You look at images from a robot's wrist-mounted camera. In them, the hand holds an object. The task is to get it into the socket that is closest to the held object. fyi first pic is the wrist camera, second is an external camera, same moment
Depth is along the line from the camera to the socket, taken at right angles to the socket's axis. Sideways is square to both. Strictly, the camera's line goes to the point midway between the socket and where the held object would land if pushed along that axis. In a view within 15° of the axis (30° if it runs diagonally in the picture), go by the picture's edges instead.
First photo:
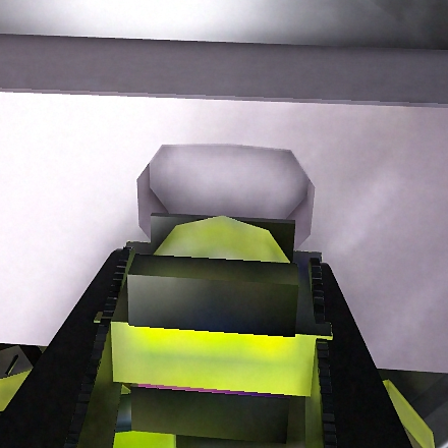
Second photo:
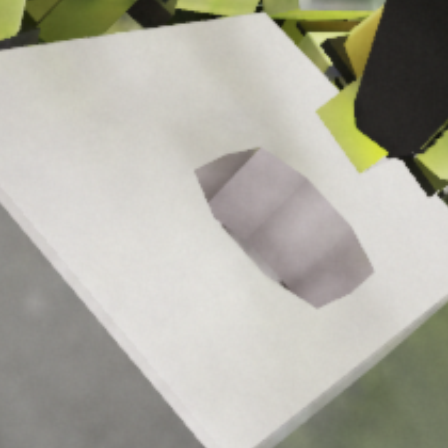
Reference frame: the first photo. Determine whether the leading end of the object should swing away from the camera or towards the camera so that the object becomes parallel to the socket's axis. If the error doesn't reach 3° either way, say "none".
Towards
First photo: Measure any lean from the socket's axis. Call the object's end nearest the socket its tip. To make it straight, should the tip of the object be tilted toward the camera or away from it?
The tip should be tilted 8° toward the camera.
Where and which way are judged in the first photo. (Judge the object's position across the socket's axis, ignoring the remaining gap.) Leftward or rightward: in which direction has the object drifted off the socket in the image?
Rightward
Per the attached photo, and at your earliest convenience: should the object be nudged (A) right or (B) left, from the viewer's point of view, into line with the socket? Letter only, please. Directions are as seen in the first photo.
B
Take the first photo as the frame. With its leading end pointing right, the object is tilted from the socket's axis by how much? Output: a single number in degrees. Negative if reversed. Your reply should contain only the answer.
+1
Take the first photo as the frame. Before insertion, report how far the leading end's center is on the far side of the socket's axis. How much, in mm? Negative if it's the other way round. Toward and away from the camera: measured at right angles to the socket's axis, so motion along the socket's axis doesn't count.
+0.3
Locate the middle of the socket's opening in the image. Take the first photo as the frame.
(224, 207)
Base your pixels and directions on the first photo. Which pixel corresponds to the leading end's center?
(222, 273)
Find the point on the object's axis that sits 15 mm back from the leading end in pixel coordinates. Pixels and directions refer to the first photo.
(213, 339)
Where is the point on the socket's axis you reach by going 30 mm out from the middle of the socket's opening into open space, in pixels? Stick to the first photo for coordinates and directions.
(208, 350)
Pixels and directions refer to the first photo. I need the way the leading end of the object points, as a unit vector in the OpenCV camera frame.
[0.11, -0.39, 0.91]
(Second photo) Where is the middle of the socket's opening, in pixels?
(287, 222)
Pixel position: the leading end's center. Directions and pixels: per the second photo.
(378, 127)
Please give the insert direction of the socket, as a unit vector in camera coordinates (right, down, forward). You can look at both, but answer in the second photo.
[-0.58, 0.66, 0.48]
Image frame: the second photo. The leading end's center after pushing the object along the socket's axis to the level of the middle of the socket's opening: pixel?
(283, 221)
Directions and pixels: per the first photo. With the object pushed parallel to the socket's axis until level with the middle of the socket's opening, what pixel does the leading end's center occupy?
(228, 209)
